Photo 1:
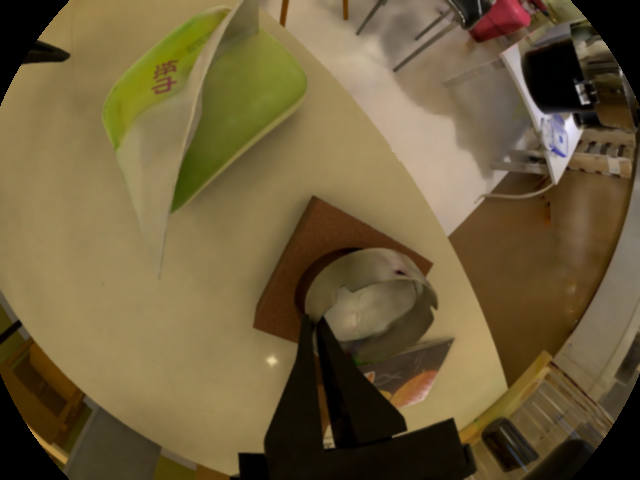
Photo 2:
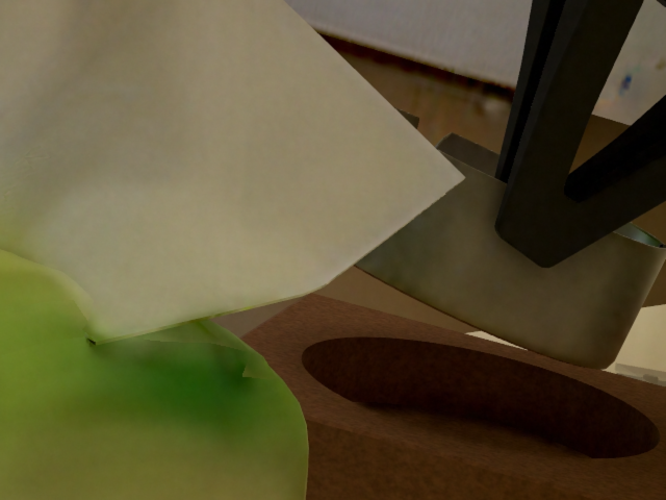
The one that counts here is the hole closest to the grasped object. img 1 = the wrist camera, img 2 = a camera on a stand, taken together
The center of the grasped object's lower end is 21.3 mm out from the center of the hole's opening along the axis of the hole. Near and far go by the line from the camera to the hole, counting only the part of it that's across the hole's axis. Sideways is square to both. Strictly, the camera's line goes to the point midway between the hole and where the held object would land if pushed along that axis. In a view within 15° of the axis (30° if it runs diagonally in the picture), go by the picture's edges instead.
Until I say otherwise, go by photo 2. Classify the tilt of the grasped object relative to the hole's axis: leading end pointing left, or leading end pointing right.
left
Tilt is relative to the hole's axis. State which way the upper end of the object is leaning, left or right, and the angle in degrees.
Right, 13 degrees
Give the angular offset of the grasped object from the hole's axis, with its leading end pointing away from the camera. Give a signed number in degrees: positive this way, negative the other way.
-5
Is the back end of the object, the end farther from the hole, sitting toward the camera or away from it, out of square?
Away from it
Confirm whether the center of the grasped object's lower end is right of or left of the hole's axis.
left
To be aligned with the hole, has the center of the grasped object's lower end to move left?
no
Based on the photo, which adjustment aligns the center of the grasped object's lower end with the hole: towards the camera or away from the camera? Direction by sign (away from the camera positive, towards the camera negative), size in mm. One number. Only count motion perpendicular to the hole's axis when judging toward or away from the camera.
-1
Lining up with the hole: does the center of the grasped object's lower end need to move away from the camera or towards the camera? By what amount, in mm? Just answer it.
1 mm towards
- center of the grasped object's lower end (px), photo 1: (364, 297)
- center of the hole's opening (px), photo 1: (347, 298)
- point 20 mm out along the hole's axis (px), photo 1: (354, 311)
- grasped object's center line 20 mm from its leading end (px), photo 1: (373, 318)
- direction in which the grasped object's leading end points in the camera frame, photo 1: [-0.15, -0.49, 0.86]
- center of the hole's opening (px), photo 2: (480, 394)
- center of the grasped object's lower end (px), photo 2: (445, 289)
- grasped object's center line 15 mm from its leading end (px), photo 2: (474, 229)
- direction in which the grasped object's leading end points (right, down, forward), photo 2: [-0.43, 0.89, 0.13]
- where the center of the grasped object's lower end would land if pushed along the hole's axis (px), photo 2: (424, 379)
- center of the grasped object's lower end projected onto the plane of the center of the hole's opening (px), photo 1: (355, 284)
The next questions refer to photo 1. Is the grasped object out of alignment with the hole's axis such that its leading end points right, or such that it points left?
right
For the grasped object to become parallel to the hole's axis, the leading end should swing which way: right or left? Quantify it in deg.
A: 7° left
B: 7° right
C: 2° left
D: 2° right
A
